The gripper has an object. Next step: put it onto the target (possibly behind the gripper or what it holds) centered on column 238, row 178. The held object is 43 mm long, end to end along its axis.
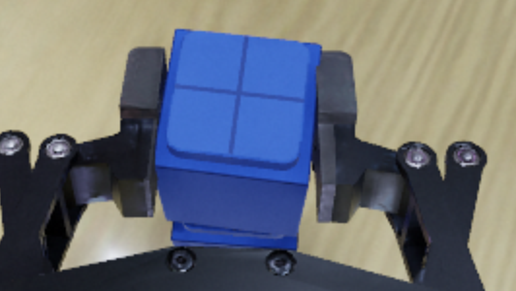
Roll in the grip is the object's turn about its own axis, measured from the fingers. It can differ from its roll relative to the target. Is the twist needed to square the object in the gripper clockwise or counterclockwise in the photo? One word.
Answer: counterclockwise

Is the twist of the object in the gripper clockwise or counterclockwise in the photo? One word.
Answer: clockwise

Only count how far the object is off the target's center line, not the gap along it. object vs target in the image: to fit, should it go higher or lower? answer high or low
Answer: low

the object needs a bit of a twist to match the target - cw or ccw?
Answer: ccw

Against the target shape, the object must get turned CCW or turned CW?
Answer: CCW

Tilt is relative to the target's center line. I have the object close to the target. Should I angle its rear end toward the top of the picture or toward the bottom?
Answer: Bottom

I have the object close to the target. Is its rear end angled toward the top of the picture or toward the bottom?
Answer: Top
